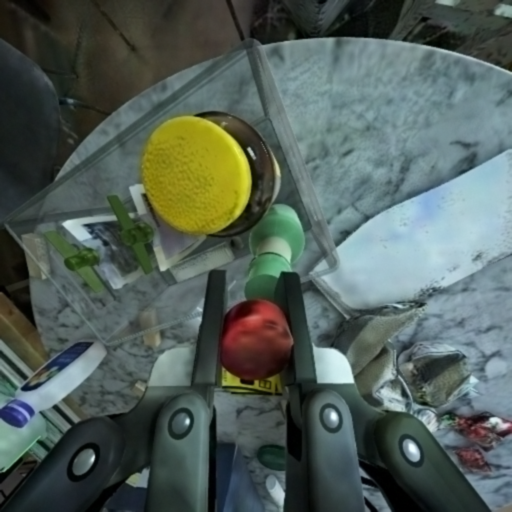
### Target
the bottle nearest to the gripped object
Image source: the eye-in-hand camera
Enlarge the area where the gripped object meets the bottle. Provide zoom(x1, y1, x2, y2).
zoom(200, 250, 330, 380)
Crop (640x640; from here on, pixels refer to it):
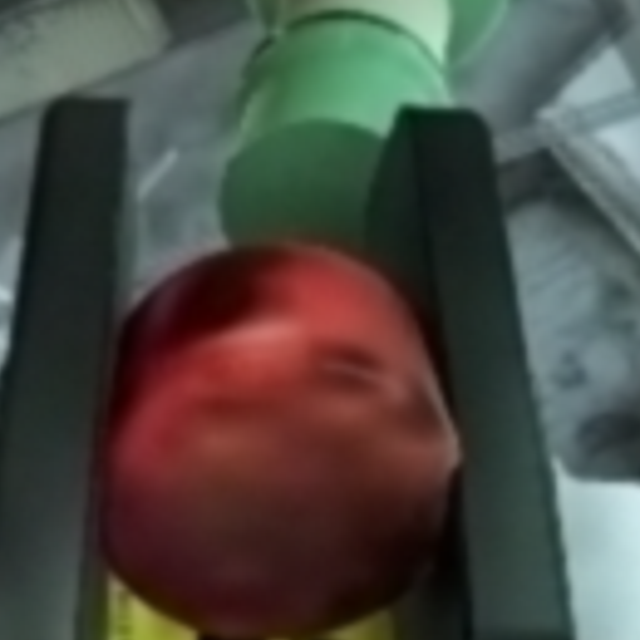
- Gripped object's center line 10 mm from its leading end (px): (273, 479)
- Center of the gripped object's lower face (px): (268, 375)
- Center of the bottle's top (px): (325, 217)
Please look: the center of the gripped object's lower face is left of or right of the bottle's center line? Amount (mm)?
Left, 2.1 mm
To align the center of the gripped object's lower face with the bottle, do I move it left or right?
Right
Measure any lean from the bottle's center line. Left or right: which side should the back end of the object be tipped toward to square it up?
Left
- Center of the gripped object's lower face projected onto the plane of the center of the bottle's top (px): (306, 203)
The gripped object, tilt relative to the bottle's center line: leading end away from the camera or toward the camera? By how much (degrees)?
Away, 2°
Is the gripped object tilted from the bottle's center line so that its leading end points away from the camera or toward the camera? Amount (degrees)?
Away, 2°
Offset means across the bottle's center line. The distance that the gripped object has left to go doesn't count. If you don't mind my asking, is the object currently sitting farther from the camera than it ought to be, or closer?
closer
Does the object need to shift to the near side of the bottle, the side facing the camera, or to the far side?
far
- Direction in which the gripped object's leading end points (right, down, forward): [-0.04, -0.35, 0.94]
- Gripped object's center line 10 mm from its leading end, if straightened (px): (245, 480)
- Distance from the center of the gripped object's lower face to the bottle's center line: 2.4 mm
